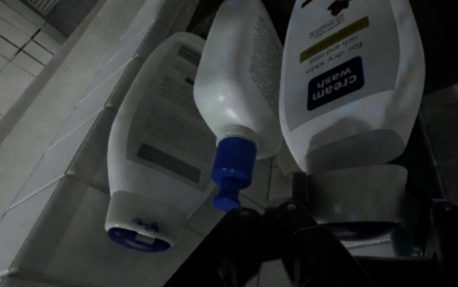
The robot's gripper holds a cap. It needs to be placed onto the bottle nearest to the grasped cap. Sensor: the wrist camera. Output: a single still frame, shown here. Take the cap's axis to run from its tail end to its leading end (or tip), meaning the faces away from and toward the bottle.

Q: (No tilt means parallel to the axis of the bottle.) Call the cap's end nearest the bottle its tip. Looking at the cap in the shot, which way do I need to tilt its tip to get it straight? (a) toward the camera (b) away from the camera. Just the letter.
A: b

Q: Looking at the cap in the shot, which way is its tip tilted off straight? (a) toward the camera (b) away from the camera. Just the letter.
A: a

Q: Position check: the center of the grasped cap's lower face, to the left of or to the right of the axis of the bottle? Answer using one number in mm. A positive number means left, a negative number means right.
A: 0.4

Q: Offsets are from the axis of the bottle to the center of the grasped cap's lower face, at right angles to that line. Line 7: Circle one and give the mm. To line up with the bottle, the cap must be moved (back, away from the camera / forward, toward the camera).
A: Forward, toward the camera, 2.4 mm

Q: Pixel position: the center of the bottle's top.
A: [348, 157]

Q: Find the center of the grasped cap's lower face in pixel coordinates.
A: [349, 176]

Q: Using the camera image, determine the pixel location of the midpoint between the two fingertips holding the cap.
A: [347, 187]

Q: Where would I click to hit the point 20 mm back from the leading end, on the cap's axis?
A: [351, 212]

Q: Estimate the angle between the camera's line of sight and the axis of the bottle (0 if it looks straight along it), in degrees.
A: 53

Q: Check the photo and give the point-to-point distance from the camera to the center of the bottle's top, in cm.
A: 17.1 cm

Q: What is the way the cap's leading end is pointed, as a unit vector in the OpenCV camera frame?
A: [0.01, -0.97, 0.26]

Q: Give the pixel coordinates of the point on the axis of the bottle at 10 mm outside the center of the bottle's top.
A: [349, 171]

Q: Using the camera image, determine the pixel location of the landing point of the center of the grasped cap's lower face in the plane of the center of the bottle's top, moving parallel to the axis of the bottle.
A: [348, 159]
